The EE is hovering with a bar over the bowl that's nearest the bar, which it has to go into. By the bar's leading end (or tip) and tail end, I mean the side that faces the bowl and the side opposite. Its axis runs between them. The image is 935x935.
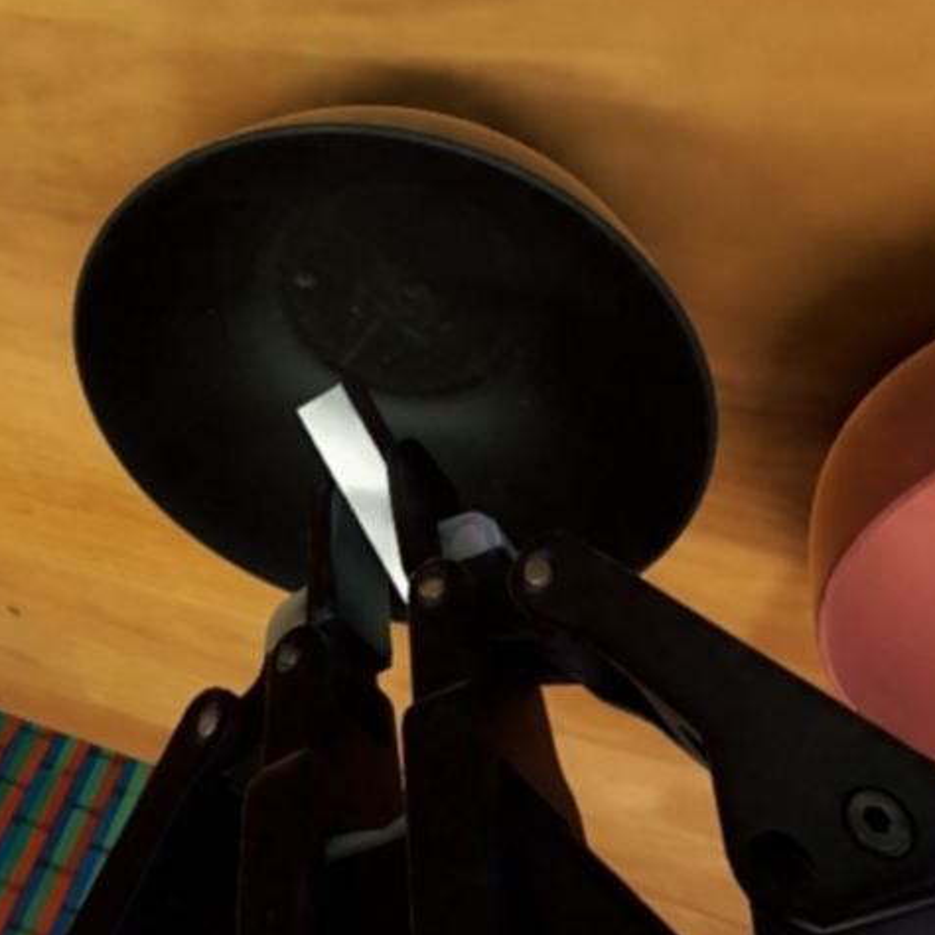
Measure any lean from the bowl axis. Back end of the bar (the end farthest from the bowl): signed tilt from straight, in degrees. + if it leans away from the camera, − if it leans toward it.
-31°

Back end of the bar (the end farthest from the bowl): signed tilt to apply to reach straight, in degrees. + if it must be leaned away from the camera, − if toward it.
31°

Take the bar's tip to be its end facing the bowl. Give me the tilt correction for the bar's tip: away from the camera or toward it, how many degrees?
Toward the camera, 31°

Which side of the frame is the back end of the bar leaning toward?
Left

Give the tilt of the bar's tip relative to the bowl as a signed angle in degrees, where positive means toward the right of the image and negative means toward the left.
+6°

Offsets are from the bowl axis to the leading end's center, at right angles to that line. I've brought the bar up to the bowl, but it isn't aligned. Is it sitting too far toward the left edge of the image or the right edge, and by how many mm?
The right edge, 12.2 mm

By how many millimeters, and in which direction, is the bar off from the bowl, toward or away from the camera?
1.1 mm away from the camera

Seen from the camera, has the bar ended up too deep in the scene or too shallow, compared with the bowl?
Too deep
